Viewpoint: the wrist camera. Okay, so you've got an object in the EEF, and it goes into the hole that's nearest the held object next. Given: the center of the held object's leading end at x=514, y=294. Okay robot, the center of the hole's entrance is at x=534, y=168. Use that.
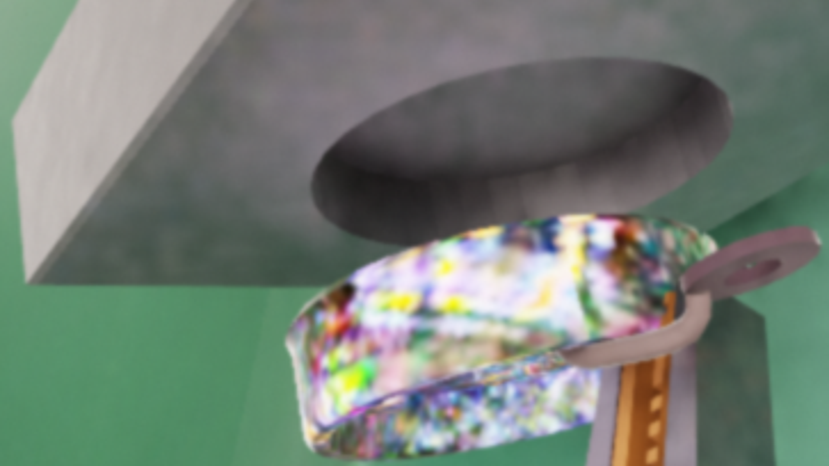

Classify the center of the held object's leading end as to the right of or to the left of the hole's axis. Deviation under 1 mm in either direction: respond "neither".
Left
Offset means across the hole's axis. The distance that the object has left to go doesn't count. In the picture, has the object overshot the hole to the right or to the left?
It has overshot to the left.
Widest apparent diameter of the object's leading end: 429 px
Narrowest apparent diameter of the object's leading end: 129 px
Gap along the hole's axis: 22 mm
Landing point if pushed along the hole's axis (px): x=488, y=179
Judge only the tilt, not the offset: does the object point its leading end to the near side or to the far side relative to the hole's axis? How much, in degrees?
1° to the far side
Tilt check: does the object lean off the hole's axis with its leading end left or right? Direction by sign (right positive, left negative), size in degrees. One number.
0
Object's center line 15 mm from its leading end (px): x=531, y=374
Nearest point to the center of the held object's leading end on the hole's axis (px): x=561, y=282
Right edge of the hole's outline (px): x=732, y=129
